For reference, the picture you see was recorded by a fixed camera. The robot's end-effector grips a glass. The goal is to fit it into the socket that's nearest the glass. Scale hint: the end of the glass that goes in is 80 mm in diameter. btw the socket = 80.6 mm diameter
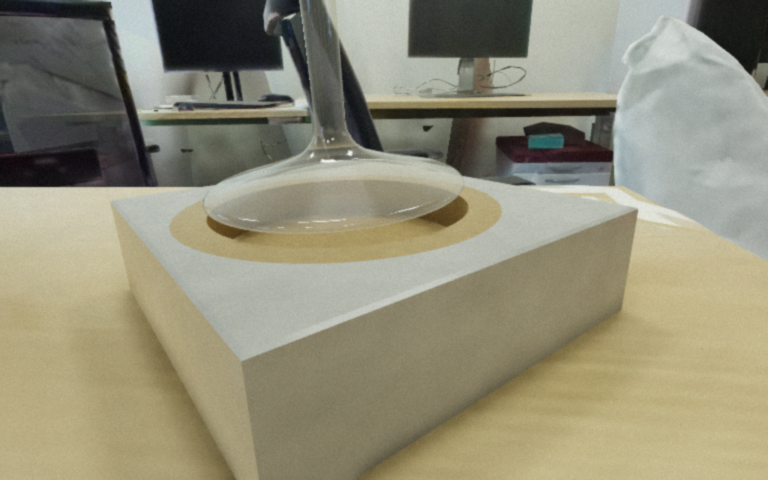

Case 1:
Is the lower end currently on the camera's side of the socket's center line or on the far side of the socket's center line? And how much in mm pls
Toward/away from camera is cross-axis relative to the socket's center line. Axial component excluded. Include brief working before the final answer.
Lower end at [336, 187], socket at [340, 204]
Gap along the axis ≈ 5.4 mm
Pushed straight in, it lands at [337, 204]
Its miss has a component of 0.8 px away from the camera
Scale that way ≈ 0.77 px/mm
Offset = 0.8 / 0.77 = 1.0 mm
Answer: Far side, 1.0 mm
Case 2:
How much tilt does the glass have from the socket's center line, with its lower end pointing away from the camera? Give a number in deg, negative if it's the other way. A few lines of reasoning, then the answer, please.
If it were straight, the glass would be seen about 78° from end-on
It's seen about 75° from end-on
Its top leans 78 - 75 = 3° towards the camera, so its lower end points away from the camera
Answer: 3
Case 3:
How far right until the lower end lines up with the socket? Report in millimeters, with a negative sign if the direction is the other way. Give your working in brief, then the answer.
Lower end at [336, 187], socket at [340, 204]
Gap along the axis ≈ 5.4 mm
Pushed straight in, it lands at [337, 204]
Its miss has a component of 2.9 px left
Scale that way ≈ 3.13 px/mm
Offset = 2.9 / 3.13 = 0.9 mm
Answer: 0.9
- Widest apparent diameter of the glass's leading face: 260 px
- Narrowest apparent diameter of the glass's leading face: 72 px
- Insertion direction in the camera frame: [0.02, 0.95, 0.33]
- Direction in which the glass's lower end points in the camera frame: [0.06, 0.92, 0.39]
